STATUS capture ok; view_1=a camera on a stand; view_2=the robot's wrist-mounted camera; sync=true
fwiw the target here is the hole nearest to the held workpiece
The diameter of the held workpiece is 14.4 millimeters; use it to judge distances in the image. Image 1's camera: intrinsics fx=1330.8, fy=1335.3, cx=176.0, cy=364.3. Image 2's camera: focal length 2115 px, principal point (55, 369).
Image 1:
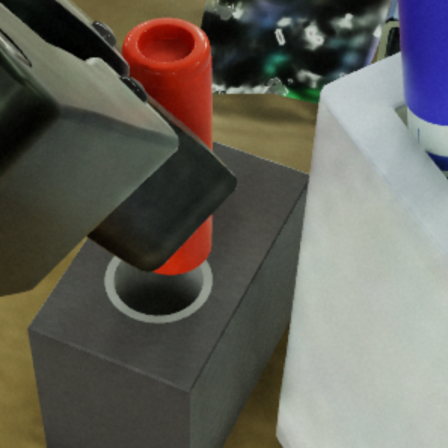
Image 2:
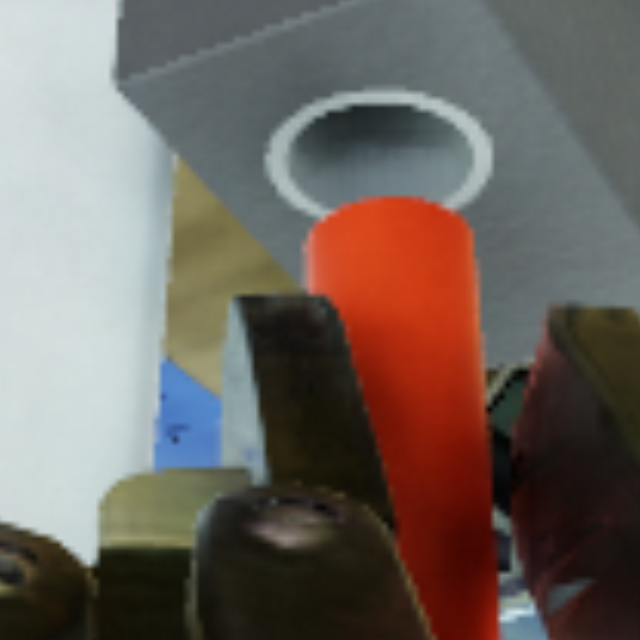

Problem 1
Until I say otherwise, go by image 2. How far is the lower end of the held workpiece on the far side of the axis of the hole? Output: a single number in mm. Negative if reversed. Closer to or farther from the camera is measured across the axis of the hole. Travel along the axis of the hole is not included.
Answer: 4

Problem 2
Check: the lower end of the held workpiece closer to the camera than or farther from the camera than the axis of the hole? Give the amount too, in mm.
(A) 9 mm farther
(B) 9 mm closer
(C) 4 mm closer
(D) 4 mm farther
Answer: D

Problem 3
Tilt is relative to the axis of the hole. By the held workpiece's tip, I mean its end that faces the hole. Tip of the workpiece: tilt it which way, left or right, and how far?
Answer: 3° to the right

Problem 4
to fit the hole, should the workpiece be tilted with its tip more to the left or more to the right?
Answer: right

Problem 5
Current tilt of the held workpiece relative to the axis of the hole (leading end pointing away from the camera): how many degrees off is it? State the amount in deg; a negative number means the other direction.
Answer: -1
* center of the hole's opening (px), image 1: (158, 279)
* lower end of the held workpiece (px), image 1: (171, 245)
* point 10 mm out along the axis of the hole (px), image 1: (157, 243)
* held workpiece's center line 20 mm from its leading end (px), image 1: (169, 163)
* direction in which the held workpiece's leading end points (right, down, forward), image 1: [0.01, 0.61, 0.79]
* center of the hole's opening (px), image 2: (378, 162)
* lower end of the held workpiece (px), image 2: (388, 243)
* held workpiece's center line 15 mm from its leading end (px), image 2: (396, 392)
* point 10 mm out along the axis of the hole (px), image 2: (378, 255)
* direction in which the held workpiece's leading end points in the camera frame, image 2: [0.04, -0.86, 0.51]
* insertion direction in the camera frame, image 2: [0.09, -0.85, 0.53]
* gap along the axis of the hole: 6 mm
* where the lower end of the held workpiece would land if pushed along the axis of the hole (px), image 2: (388, 187)
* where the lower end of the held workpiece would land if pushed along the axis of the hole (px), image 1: (171, 266)
